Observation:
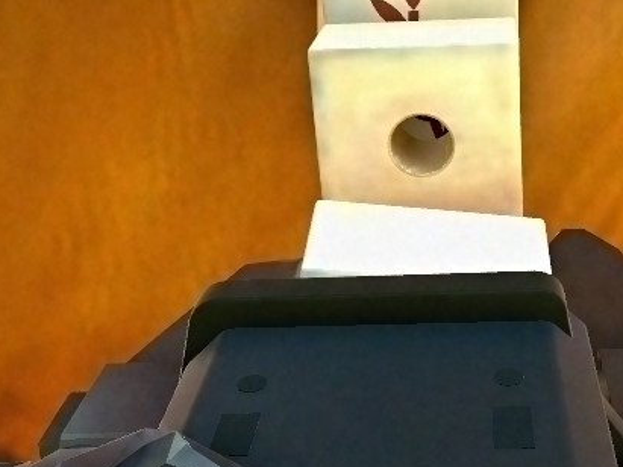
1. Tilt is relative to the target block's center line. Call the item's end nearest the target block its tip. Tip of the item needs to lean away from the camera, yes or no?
Yes
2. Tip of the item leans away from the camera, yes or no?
No
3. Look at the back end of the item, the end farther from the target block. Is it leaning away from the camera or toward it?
Away
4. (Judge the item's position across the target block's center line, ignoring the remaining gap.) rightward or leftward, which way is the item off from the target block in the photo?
rightward
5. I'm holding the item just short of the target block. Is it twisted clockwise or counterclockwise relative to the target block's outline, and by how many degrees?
Clockwise, 9 degrees.
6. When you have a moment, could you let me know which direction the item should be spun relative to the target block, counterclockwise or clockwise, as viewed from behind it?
Counterclockwise
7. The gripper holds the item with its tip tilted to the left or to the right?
The tip is tilted to the left.
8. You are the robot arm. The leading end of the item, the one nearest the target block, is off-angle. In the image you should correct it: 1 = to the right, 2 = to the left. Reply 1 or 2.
1
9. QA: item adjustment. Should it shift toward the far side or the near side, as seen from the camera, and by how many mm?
Near side, 17.6 mm
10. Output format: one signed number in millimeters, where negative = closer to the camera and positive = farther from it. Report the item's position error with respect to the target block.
17.6
